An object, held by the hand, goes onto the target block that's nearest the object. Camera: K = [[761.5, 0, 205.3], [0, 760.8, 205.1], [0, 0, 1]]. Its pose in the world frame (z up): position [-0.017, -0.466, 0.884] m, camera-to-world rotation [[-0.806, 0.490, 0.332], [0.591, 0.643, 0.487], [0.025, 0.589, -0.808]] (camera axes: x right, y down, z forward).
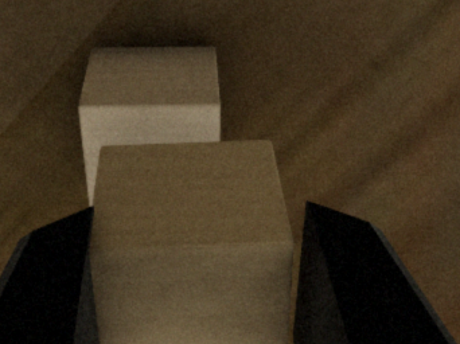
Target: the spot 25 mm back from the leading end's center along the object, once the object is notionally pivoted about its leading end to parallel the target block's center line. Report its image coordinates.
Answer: (189, 311)

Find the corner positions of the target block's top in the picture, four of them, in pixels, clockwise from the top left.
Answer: (76, 106), (221, 104), (219, 218), (89, 220)

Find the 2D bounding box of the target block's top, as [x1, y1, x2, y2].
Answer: [76, 104, 221, 220]

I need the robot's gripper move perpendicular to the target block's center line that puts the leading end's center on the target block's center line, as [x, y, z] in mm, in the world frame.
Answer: [10.5, 1.7, 0.0]

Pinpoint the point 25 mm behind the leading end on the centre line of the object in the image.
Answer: (192, 309)

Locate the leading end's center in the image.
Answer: (188, 210)

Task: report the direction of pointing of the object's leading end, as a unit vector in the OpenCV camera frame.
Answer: [-0.04, -0.58, 0.82]

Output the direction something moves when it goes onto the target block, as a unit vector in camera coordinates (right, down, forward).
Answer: [-0.02, -0.59, 0.81]

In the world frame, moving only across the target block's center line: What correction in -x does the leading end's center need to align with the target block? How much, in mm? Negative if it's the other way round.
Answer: -10

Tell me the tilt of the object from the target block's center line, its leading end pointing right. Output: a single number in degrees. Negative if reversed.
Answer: -1

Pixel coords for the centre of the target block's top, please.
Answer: (152, 165)

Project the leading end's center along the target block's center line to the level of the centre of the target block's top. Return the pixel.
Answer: (187, 133)

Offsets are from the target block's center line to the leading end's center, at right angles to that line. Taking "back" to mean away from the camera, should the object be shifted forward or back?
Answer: back

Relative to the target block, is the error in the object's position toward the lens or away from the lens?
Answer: Toward the lens
